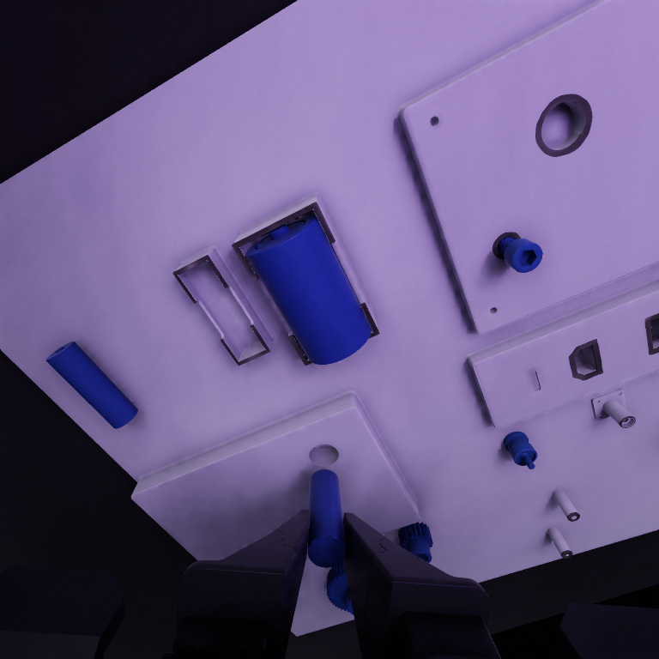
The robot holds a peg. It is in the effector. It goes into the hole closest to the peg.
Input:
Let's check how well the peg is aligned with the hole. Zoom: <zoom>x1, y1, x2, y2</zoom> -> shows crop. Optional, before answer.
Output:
<zoom>190, 410, 400, 620</zoom>
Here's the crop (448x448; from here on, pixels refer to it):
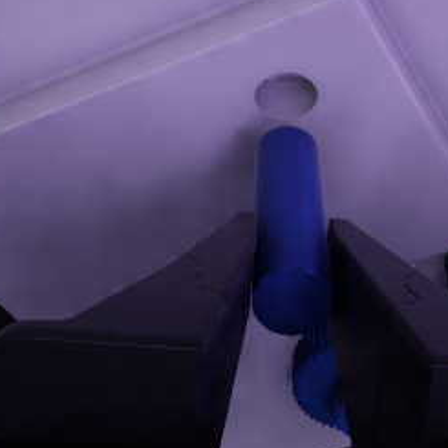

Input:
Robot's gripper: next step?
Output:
Swing the peg's back end 15.0 degrees farther from the camera, pivoting on its leading end. Move the peg 2.8 mm closer to the camera. Then slide it straight in.

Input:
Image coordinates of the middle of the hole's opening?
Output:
x=286, y=97

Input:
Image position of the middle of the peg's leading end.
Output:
x=286, y=153

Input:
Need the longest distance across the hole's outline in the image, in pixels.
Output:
63 px

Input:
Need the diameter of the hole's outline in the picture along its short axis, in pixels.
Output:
46 px

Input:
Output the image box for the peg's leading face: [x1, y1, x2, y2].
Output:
[255, 124, 318, 180]

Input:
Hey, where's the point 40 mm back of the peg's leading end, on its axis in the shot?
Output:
x=291, y=268

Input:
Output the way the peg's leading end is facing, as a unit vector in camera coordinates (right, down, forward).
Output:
[-0.04, -0.21, 0.98]

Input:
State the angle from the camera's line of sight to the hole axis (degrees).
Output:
45.4 degrees

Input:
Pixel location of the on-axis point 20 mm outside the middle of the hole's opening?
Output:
x=287, y=157

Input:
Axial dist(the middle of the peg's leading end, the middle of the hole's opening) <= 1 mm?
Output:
no

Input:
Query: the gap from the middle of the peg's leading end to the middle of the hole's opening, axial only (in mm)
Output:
16.1 mm

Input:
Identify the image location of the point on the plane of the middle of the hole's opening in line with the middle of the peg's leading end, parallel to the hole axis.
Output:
x=285, y=104
